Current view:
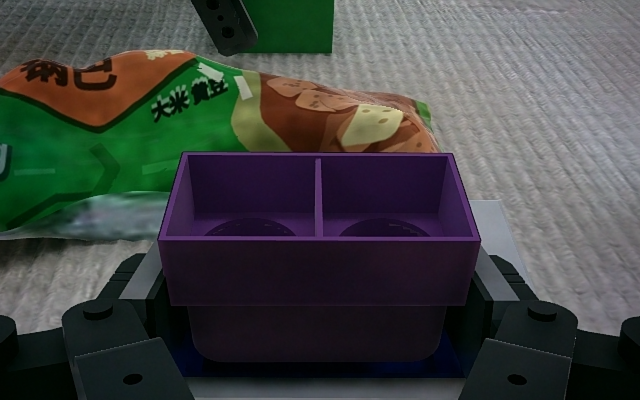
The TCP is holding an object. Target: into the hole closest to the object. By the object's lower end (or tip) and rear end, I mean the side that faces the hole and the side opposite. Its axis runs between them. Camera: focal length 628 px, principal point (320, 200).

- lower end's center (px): (316, 317)
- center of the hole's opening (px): (322, 318)
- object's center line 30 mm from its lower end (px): (318, 225)
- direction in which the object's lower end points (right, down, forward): [-0.02, 0.79, 0.61]
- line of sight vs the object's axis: 41.7 degrees
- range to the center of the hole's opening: 16.1 cm
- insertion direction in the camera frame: [-0.03, 0.79, 0.62]
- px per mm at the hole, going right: 4.0

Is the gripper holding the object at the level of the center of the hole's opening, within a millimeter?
yes
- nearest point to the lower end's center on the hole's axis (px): (322, 316)
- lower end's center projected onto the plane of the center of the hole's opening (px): (316, 319)

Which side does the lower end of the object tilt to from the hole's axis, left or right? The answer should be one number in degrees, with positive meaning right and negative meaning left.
+1.0

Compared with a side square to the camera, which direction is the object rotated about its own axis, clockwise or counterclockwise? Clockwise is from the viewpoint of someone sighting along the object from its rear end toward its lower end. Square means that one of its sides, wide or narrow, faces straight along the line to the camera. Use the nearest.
counterclockwise
